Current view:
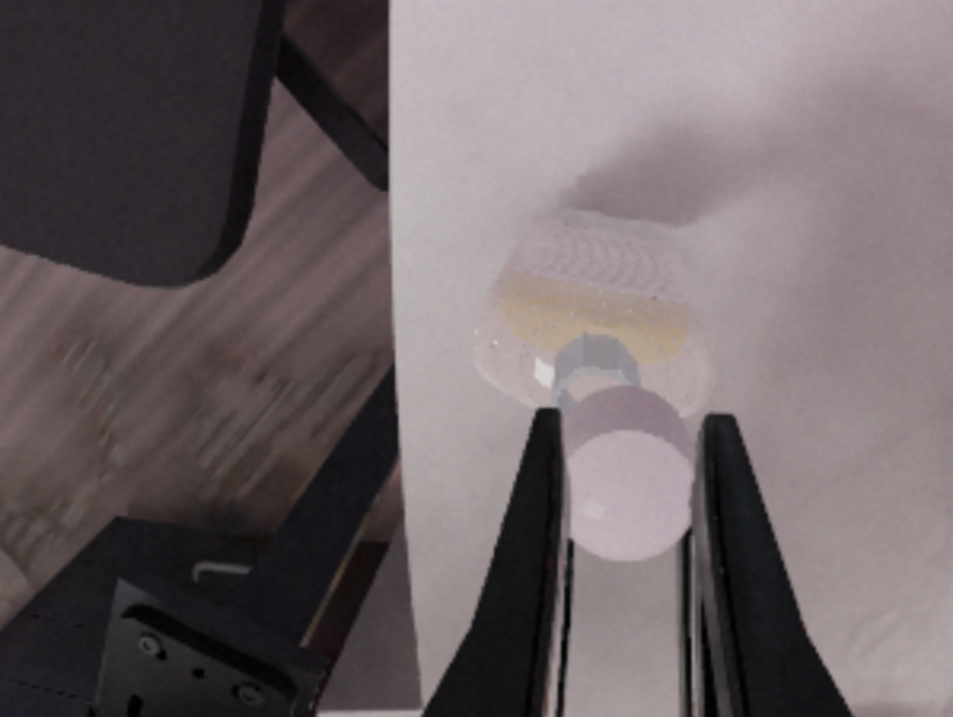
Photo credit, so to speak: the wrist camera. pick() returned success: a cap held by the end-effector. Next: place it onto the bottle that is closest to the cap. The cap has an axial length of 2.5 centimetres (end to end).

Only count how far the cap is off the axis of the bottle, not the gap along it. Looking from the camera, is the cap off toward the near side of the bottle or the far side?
Far side
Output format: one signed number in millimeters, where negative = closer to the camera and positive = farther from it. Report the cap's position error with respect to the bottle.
2.2
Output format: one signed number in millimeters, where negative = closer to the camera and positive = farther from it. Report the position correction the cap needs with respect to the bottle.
-2.2
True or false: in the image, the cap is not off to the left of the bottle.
True
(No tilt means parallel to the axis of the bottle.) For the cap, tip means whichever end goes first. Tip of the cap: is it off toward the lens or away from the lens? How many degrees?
Away from the lens, 7.5°
